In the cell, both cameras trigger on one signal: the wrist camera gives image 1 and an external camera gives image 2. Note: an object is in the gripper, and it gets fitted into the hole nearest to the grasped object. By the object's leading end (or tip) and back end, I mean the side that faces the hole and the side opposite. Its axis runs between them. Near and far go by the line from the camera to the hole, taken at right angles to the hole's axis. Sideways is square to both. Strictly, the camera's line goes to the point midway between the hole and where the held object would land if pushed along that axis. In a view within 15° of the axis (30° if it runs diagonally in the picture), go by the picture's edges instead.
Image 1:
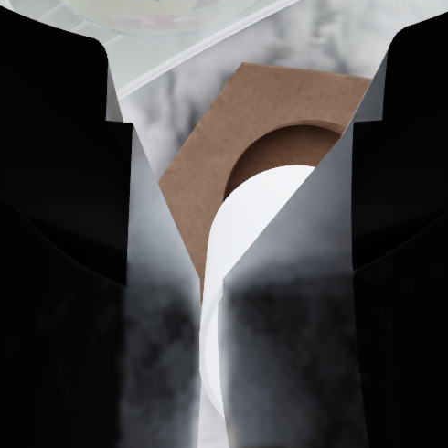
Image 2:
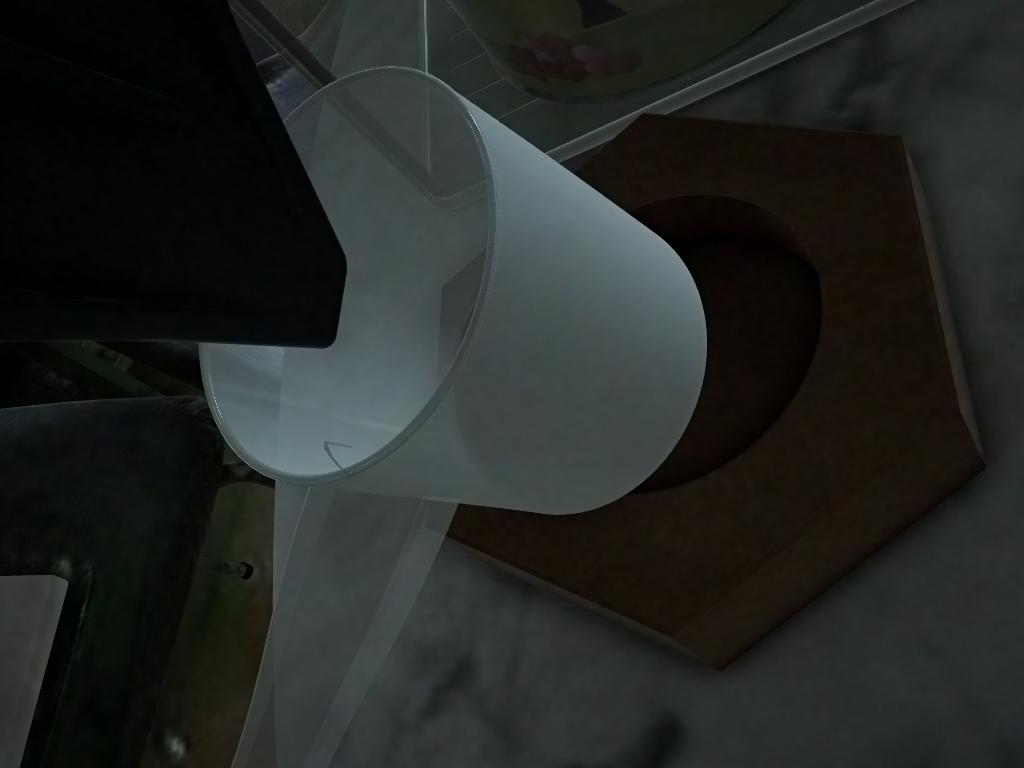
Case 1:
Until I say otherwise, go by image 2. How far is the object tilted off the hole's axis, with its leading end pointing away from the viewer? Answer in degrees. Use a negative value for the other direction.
7
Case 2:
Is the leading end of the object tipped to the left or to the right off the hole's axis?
Right
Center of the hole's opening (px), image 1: (312, 209)
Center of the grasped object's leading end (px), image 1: (292, 246)
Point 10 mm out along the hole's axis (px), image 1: (321, 212)
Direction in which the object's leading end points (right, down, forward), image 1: [-0.12, -0.37, 0.92]
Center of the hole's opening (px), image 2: (653, 336)
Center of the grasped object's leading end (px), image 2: (574, 364)
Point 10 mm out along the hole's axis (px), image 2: (624, 302)
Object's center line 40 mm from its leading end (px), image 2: (384, 289)
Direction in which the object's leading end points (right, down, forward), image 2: [0.59, 0.20, 0.78]
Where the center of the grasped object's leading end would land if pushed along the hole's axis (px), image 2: (593, 383)
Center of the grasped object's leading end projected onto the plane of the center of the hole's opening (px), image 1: (288, 243)
